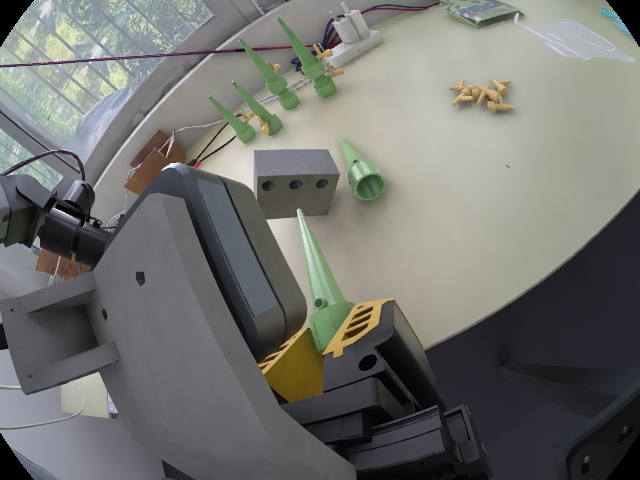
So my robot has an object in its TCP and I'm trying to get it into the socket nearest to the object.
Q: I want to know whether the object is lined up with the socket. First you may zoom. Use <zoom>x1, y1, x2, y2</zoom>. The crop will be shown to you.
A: <zoom>250, 150, 350, 250</zoom>
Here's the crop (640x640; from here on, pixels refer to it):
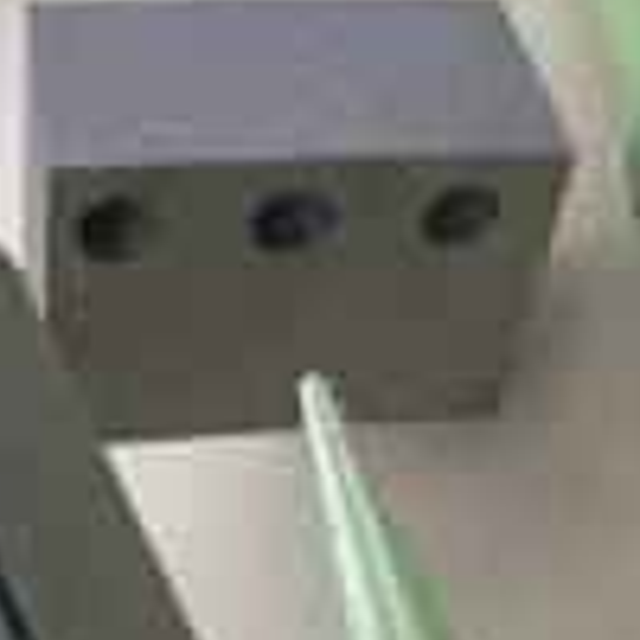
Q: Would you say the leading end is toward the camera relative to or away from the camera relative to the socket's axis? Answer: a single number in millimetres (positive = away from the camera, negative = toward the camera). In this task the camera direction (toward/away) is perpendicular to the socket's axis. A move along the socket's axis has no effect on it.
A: 1.6
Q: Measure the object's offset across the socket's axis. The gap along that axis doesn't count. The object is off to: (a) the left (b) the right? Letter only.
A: a
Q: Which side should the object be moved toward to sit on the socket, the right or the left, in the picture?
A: right
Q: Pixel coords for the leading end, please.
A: [311, 379]
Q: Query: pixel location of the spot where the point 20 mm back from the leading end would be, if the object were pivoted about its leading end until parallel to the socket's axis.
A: [348, 509]
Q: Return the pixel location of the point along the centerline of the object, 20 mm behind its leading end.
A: [352, 509]
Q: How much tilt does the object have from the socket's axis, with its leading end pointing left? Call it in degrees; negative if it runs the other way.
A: 1
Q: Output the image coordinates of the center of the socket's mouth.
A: [292, 221]
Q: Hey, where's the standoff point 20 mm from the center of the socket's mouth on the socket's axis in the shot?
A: [324, 330]
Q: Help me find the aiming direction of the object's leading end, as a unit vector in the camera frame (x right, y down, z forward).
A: [-0.28, -0.79, 0.55]
